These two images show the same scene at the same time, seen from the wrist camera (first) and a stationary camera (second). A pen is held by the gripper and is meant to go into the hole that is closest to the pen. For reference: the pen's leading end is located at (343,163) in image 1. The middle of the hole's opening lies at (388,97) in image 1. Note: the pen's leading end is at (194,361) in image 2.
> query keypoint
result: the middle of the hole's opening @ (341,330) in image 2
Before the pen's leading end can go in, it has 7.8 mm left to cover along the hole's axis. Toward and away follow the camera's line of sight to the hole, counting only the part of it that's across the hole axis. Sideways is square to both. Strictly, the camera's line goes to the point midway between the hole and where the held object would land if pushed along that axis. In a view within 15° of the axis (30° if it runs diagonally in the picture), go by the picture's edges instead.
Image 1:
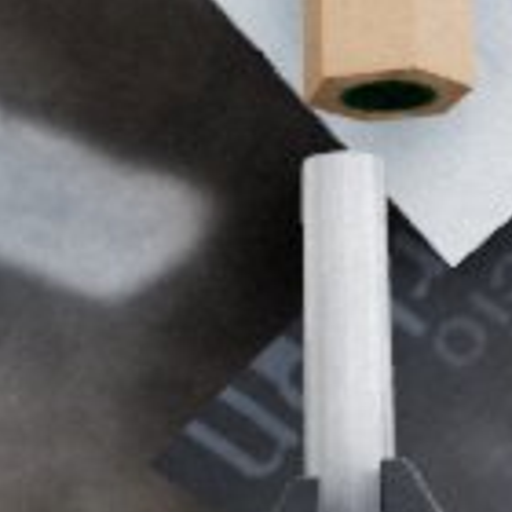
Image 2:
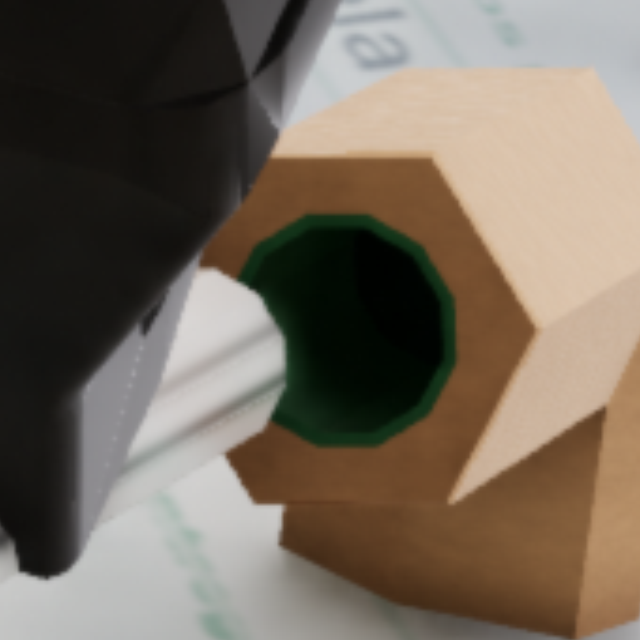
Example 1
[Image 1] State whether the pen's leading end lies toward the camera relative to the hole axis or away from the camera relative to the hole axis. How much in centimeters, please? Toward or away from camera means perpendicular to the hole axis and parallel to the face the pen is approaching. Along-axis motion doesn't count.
Away, 0.19 cm
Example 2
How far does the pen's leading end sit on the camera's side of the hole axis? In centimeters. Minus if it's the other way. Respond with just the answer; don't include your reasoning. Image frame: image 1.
-0.19
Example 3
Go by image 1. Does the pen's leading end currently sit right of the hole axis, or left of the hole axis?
Left
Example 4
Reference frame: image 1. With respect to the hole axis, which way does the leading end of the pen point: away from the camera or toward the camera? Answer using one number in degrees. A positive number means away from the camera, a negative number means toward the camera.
0
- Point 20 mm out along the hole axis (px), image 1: (393,257)
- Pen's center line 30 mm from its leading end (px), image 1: (349,413)
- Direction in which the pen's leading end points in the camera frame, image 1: [-0.02, -0.96, 0.27]
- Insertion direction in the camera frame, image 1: [-0.02, -0.96, 0.26]
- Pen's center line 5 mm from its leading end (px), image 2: (169,375)
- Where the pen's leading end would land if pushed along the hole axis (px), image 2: (233,339)
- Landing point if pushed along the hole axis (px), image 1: (342,103)
